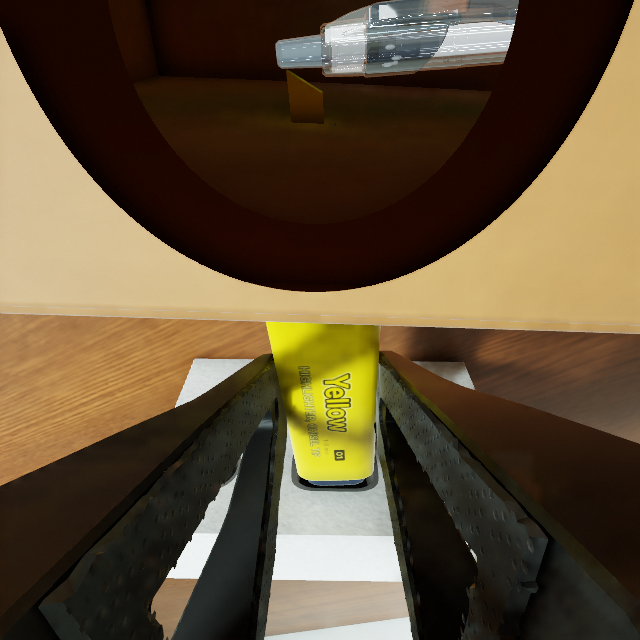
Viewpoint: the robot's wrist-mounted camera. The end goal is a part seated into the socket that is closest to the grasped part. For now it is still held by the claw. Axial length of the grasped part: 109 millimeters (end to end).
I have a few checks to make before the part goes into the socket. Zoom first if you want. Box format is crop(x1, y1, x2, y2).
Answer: crop(180, 270, 440, 530)
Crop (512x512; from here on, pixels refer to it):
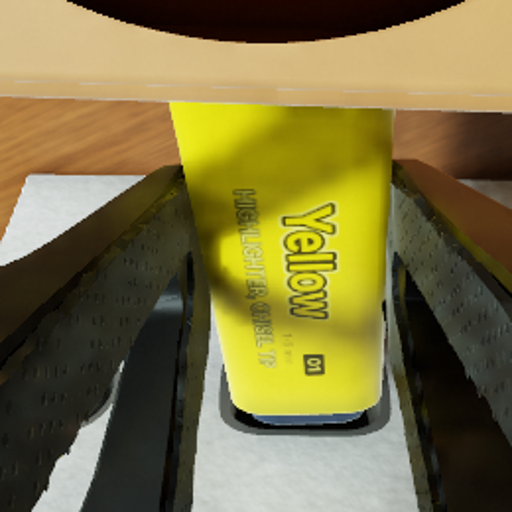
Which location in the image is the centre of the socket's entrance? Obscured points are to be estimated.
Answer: [304, 387]
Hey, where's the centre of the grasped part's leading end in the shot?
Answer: [307, 399]
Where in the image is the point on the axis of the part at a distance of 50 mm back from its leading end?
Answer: [290, 188]
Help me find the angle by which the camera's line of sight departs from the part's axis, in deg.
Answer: 28°
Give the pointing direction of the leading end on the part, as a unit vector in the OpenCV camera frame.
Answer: [0.07, 0.78, 0.62]
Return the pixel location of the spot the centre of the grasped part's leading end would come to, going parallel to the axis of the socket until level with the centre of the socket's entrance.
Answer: [307, 404]
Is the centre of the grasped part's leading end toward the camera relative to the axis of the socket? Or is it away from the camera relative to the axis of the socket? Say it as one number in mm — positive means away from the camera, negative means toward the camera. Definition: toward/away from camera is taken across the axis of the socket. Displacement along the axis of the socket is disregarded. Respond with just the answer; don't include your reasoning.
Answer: -3
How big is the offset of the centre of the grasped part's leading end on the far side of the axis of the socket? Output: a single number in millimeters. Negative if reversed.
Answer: -3
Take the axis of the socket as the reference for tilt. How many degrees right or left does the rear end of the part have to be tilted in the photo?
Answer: 4° right.
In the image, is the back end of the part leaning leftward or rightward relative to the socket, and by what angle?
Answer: Leftward, 4°
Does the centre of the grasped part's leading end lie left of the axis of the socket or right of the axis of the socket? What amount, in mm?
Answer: right, 1 mm
